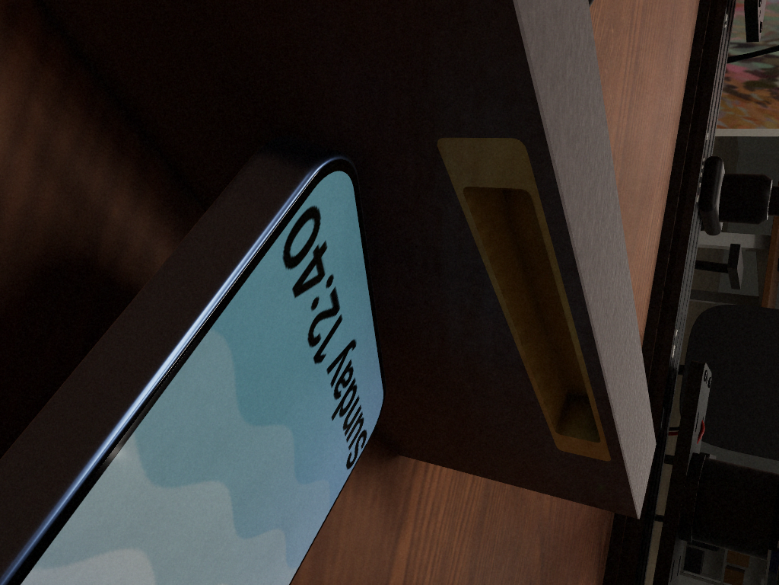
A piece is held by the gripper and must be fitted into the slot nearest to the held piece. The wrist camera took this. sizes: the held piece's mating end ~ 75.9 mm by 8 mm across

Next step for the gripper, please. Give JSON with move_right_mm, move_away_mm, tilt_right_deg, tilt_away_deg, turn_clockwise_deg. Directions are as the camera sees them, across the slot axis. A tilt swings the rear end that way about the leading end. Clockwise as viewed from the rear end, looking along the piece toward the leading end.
{"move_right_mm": 32.5, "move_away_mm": 10.9, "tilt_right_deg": 5, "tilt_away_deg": 1, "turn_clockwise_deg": -17}
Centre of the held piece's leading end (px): (355, 292)
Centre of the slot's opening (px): (545, 342)
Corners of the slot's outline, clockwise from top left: (460, 186), (529, 189), (601, 443), (555, 433)
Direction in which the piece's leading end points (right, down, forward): [0.46, -0.75, 0.48]
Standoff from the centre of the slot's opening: 1.1 cm
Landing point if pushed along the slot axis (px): (381, 241)
